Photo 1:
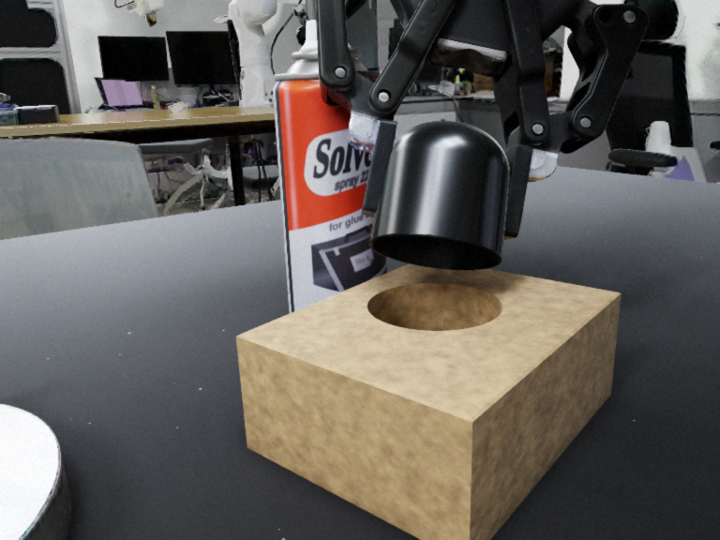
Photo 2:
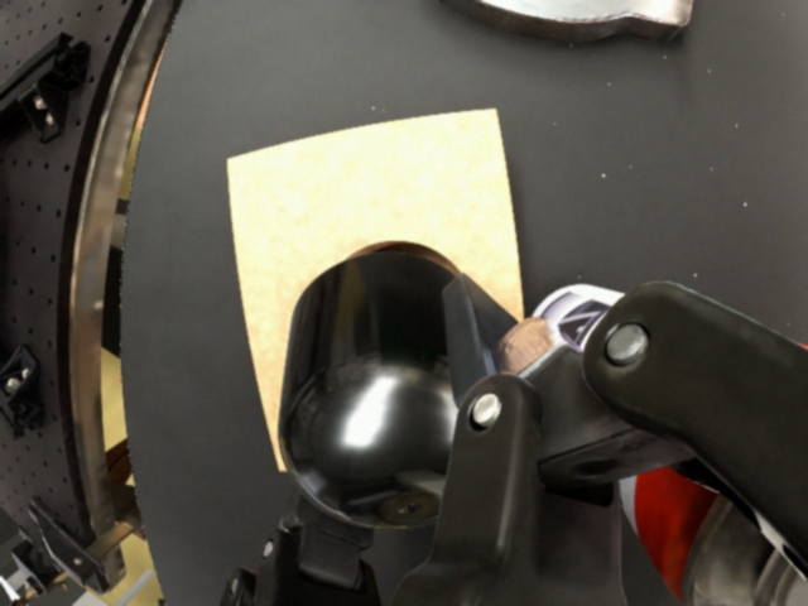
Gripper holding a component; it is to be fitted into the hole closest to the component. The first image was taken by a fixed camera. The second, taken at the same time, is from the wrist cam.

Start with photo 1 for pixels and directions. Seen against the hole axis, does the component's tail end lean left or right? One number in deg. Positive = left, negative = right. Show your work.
Leading end at (434, 254)
50 mm back along its center line: (450, 138)
If it were straight, that would be at (434, 126)
The difference has a component of 16.4 px right
At about 2.54 px/mm, that's 16.4 / 2.54 = 6.5 mm
Its tail end leans asin(6.5 / 50) = 7° that way, so its leading end points left
So: -7
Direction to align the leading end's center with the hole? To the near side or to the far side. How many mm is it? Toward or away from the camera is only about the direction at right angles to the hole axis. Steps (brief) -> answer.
Photo 1: leading end at (434, 254), hole at (434, 304)
Photo 2: leading end at (384, 335), hole at (396, 323)
Let g be the gap along the axis, d the offset away from photo 1's camera, and s the offset to the right in photo 1
s ≈ 0.0 mm
In photo 1 it looks 20.1 mm out along the axis: 0.94 g + 0.35 d = 20.1
In photo 2 it looks -0.5 mm across the axis (right is positive): 0.97 d - 0.24 s = -0.5
Solving: g = 21.6 mm, d = -0.5 mm
So: Far side, 0.5 mm
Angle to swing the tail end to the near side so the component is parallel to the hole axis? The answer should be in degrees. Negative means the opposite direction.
29
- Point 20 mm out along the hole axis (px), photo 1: (434, 257)
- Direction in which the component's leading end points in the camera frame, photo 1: [-0.16, 0.97, -0.19]
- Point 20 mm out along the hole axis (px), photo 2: (386, 335)
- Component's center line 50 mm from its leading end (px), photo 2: (406, 497)
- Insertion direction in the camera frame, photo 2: [0.11, -0.13, 0.99]
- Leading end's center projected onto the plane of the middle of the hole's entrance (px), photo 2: (395, 322)
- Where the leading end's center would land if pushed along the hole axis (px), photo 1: (434, 304)
